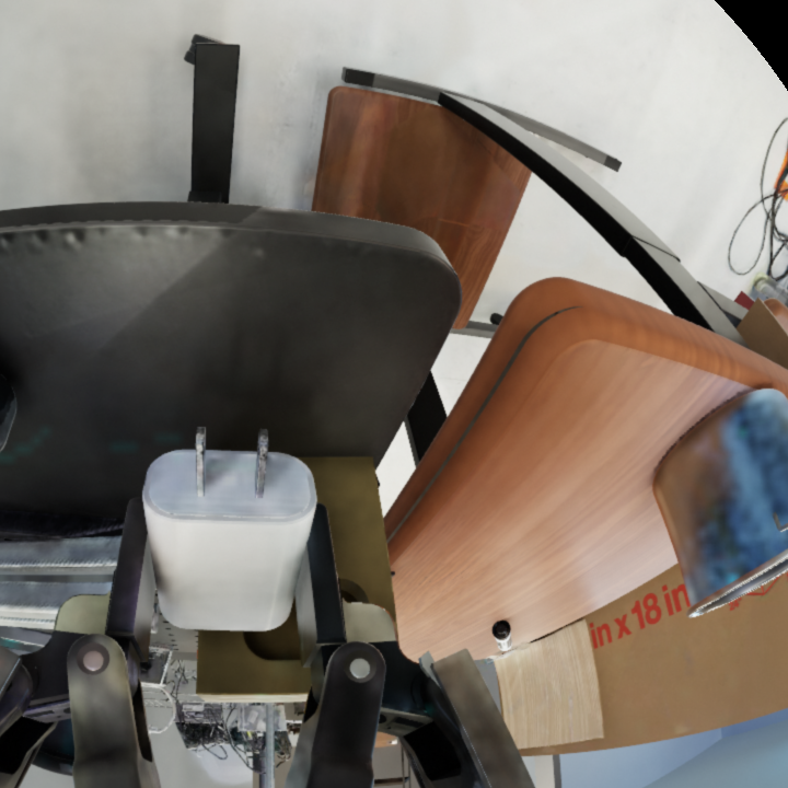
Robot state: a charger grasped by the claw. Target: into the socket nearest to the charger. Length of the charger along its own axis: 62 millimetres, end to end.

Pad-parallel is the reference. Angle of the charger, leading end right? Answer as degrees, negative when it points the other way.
0

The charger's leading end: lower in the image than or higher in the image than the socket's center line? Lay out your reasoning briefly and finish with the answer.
Leading end at (225, 597), socket at (307, 618)
Gap along the axis ≈ 16.7 mm
Pushed straight in, it lands at (228, 611)
Its miss has a component of 9.0 px up in the image
Scale that way ≈ 2.88 px/mm
Offset = 9.0 / 2.88 = 3.1 mm
Answer: higher

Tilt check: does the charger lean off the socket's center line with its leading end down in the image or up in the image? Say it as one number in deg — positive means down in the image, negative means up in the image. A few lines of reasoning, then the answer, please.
Leading end at (225, 597)
50 mm back along its center line: (230, 472)
If it were straight, that would be at (211, 523)
The difference has a component of 55.7 px up in the image
At about 4.14 px/mm, that's 55.7 / 4.14 = 13.5 mm
Its tail end leans asin(13.5 / 50) = 16° that way, so its leading end points down in the image
Answer: +16

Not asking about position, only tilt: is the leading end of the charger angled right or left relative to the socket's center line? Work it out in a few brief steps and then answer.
Leading end at (225, 597)
50 mm back along its center line: (230, 472)
If it were straight, that would be at (211, 523)
The difference has a component of 17.4 px right
At about 4.75 px/mm, that's 17.4 / 4.75 = 3.7 mm
Its tail end leans asin(3.7 / 50) = 4° that way, so its leading end points left
Answer: left
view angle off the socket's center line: 16 degrees
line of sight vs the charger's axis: 33 degrees
